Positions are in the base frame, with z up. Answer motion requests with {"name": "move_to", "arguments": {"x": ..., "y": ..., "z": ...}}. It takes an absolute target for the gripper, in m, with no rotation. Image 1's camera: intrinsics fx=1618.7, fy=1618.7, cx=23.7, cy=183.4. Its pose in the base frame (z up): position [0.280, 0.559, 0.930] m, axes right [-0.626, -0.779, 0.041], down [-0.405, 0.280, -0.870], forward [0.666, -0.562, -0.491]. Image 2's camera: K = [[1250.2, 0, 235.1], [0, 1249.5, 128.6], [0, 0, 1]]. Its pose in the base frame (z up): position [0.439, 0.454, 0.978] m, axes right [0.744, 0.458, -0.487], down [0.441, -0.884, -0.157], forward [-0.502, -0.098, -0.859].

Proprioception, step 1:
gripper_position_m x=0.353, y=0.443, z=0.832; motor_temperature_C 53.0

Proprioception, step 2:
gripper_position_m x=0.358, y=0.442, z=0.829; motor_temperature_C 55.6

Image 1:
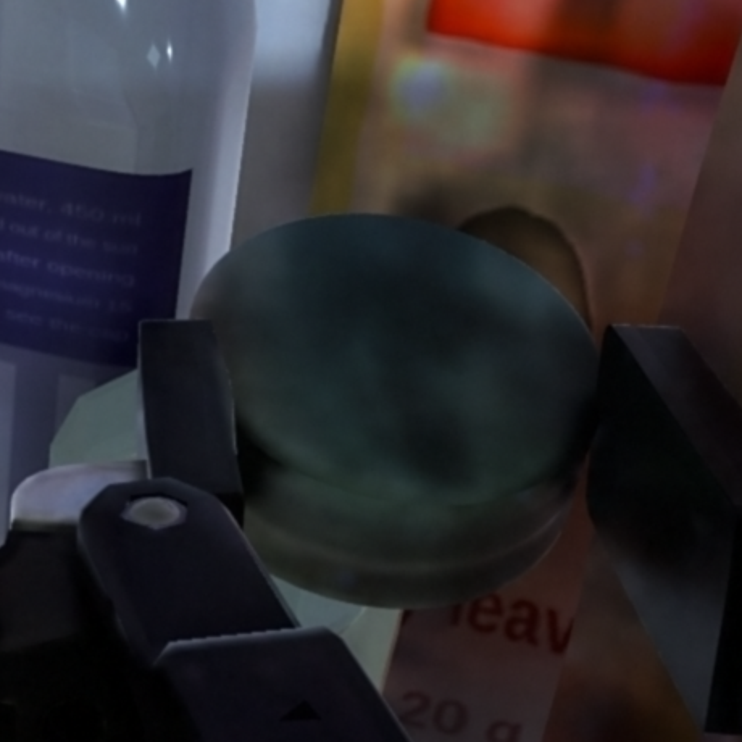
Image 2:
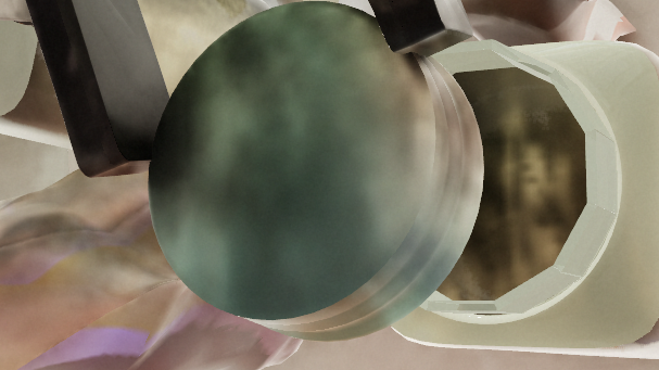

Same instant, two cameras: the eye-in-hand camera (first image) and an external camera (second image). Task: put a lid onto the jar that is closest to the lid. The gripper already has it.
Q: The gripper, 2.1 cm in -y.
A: {"name": "move_to", "arguments": {"x": 0.358, "y": 0.421, "z": 0.829}}
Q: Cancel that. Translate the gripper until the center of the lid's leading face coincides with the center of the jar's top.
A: {"name": "move_to", "arguments": {"x": 0.371, "y": 0.451, "z": 0.822}}
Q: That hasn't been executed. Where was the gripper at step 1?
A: x=0.353, y=0.443, z=0.832
